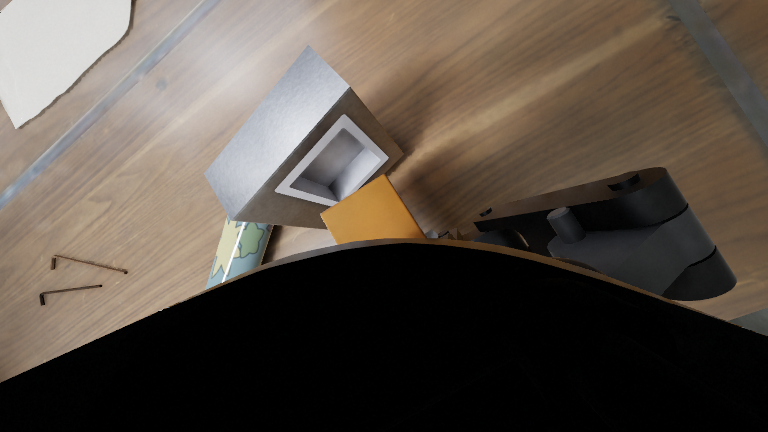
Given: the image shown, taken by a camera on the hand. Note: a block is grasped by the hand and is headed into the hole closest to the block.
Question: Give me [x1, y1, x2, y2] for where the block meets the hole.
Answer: [210, 70, 400, 260]
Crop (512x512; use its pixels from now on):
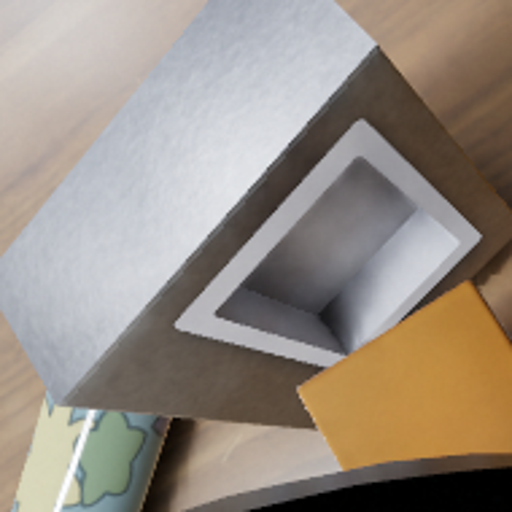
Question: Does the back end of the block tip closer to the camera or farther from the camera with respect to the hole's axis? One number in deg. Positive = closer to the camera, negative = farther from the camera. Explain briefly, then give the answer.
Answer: If it were straight, the block would be seen about 66° from end-on
It's seen about 75° from end-on
Its back end leans 75 - 66 = 9° farther from the camera, so its leading end points closer to the camera
Answer: -9
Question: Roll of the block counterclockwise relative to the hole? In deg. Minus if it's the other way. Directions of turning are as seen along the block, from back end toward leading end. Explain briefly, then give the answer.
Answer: Across its leading end, its midline runs from (340,396) to (488,303)
Matched to the hole, that would run from (344,397) to (486,301)
So it's rolled about 8° clockwise
Answer: -8
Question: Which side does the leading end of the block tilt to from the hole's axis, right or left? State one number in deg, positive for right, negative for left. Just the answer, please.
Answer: +9
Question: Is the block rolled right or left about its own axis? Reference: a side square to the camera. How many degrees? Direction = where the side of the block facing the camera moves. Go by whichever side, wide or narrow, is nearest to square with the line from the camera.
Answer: left, 9 degrees
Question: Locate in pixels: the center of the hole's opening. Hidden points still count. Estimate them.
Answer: (353,274)
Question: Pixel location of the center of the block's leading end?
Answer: (413,350)
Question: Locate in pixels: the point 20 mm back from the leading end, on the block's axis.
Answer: (455,423)
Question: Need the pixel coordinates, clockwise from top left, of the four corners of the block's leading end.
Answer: (292,386), (469,274), (502,324), (374,404)
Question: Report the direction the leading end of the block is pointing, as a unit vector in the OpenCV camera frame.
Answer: [-0.50, -0.85, 0.16]
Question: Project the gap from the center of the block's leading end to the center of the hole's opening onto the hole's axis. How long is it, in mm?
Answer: 25.7 mm
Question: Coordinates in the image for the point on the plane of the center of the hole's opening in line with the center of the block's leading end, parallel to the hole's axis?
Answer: (352,277)
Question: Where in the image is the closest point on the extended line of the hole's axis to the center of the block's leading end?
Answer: (414,348)
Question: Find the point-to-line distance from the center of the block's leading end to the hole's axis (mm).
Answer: 1.0 mm
